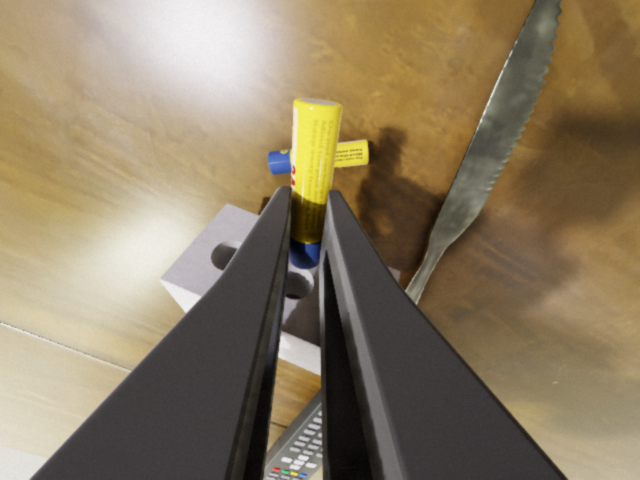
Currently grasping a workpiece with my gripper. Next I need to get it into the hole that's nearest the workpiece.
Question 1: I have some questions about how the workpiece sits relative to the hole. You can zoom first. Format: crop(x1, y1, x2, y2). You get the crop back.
crop(180, 110, 410, 340)
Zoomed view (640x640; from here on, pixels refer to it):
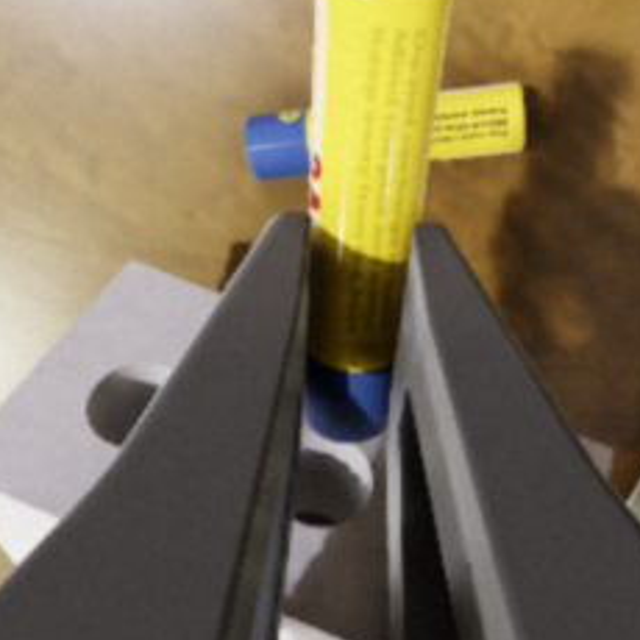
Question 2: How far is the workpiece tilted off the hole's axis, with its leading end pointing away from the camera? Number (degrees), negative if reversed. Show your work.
If it were straight, the workpiece would be seen about 31° from end-on
It's seen about 48° from end-on
Its rear end leans 48 - 31 = 17° away from the camera, so its leading end points toward the camera
=> -17
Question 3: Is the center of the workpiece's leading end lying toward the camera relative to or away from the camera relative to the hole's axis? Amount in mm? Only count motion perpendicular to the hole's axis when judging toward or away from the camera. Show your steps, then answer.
Leading end at (346, 420), hole at (321, 478)
Gap along the axis ≈ 14.4 mm
Pushed straight in, it lands at (334, 477)
Its miss has a component of 3.4 px away from the camera
Scale that way ≈ 7.0 px/mm
Offset = 3.4 / 7.0 = 0.5 mm
=> away, 0.5 mm
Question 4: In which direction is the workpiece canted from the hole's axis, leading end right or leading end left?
right
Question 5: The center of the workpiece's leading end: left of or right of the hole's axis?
right
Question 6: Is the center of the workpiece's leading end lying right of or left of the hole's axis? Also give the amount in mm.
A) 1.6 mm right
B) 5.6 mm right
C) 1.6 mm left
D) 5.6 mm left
A
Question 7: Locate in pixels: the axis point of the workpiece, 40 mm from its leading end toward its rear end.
(380, 36)
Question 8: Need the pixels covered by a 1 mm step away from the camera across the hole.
7.0
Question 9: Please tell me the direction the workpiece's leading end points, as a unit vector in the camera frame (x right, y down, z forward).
[-0.10, 0.80, 0.59]
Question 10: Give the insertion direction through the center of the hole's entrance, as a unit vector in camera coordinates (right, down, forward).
[-0.17, 0.58, 0.80]
